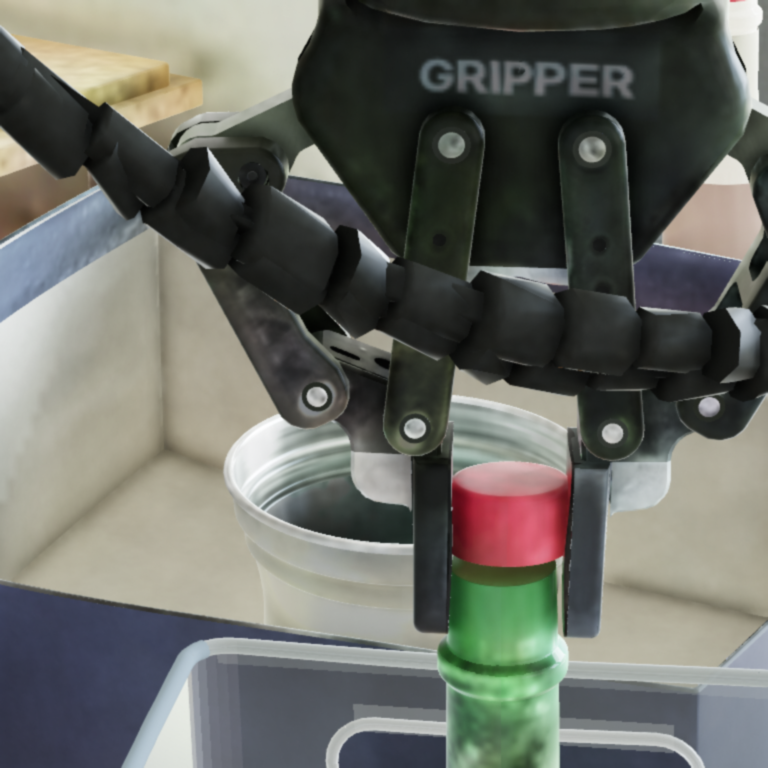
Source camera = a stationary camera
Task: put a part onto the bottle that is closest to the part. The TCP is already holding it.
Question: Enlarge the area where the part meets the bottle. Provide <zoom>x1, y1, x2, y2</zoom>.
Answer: <zoom>400, 410, 610, 620</zoom>
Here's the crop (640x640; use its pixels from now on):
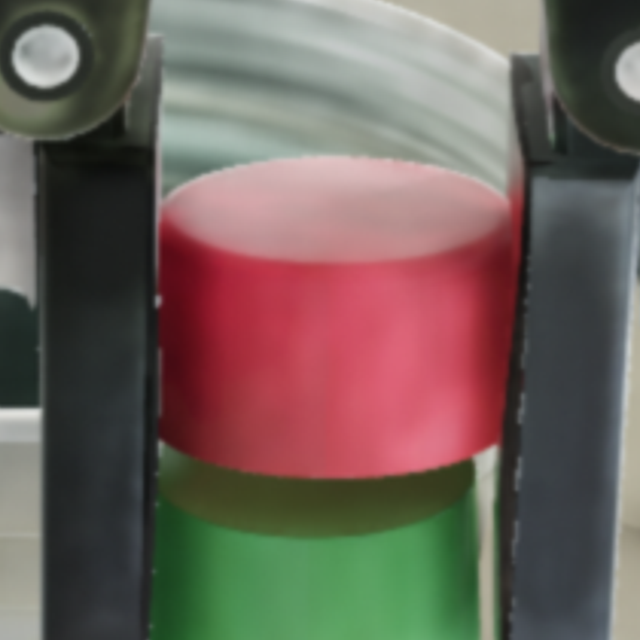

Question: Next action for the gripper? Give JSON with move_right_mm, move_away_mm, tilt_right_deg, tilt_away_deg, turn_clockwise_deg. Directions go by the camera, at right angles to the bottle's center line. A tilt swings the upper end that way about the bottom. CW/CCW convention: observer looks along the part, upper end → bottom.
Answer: {"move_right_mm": -1.2, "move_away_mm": -1.2, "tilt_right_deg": 0, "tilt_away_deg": -4, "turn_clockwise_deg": 0}

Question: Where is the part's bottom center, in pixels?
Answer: [330, 415]

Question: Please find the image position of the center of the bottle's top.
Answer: [312, 468]

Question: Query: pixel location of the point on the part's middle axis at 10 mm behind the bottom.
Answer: [331, 268]

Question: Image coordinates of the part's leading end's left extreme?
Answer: [142, 414]

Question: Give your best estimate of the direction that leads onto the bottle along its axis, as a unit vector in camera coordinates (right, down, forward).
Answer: [0.02, 0.93, 0.36]

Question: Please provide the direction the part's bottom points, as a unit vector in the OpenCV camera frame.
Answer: [0.01, 0.96, 0.29]

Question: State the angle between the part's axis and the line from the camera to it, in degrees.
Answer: 70

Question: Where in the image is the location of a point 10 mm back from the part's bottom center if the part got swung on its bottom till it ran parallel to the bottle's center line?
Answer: [330, 272]

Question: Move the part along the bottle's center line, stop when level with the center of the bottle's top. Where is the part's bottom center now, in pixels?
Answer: [330, 461]
